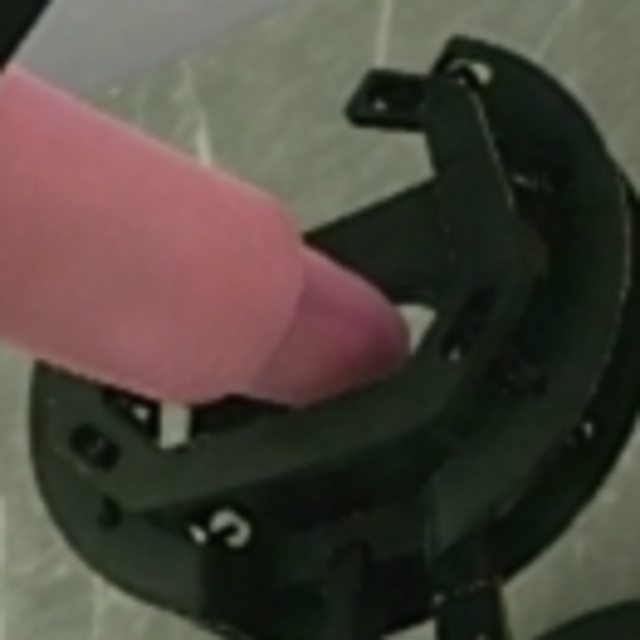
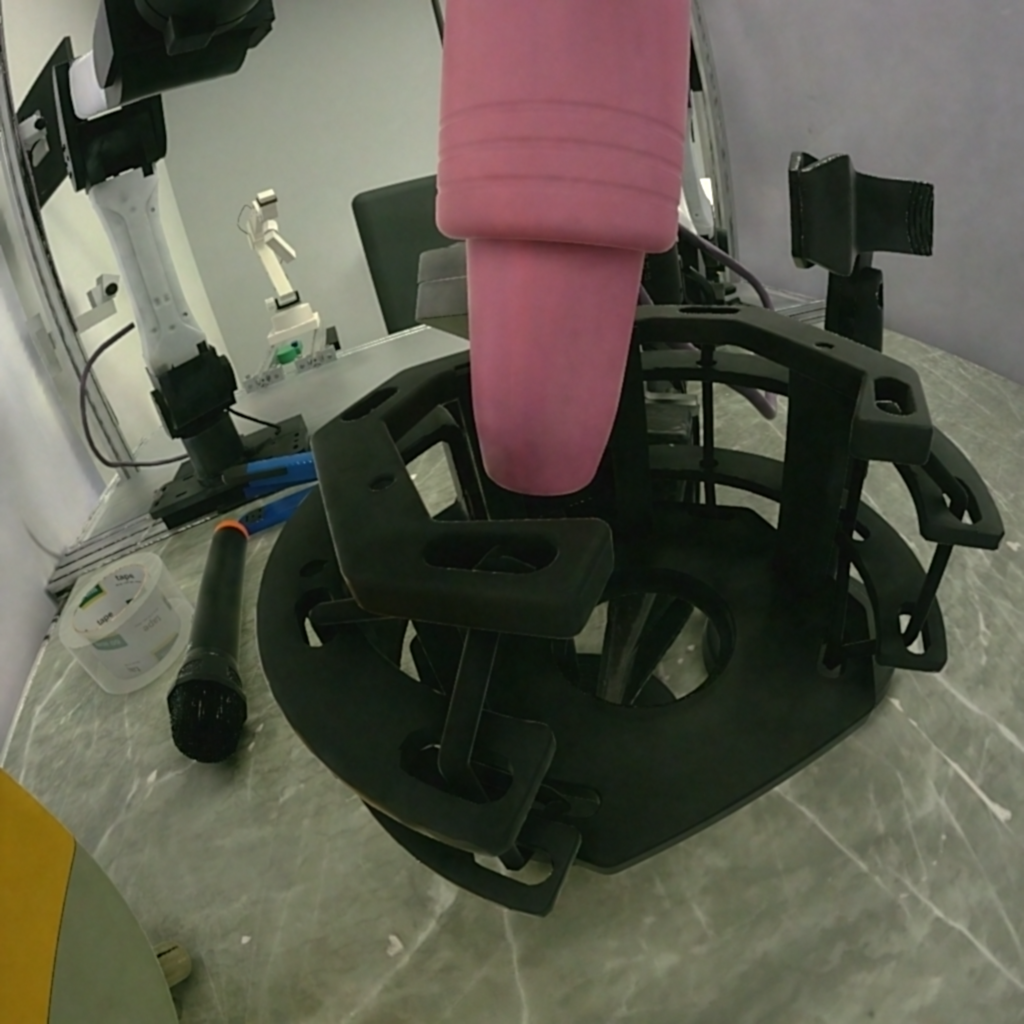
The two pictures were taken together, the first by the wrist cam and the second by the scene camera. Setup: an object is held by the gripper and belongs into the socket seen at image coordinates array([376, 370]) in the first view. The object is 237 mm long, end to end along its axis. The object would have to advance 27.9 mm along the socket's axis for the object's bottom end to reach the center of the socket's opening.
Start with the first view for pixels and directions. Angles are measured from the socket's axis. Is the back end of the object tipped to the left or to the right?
left
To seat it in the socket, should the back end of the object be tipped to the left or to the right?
right
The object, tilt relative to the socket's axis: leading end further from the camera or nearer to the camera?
nearer
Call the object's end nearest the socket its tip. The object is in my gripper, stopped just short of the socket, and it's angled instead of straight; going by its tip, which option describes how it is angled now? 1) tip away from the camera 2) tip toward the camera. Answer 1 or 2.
2
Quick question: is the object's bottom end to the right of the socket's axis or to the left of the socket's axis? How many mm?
right, 1 mm
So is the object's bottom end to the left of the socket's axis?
no
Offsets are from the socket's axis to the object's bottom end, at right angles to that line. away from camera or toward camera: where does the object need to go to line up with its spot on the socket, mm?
away from camera, 16 mm
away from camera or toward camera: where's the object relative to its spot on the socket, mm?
toward camera, 16 mm
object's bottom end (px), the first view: (371,358)
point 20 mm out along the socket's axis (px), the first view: (331,328)
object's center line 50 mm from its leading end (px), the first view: (146,269)
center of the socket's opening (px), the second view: (642,626)
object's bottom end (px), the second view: (539,475)
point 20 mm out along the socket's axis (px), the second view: (637,537)
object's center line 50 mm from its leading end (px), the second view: (561,133)
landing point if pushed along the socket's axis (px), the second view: (564,602)
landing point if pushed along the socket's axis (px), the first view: (432,415)
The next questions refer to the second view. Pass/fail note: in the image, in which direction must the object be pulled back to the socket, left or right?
Right
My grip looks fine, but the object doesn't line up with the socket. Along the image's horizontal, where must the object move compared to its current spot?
To the right of it.
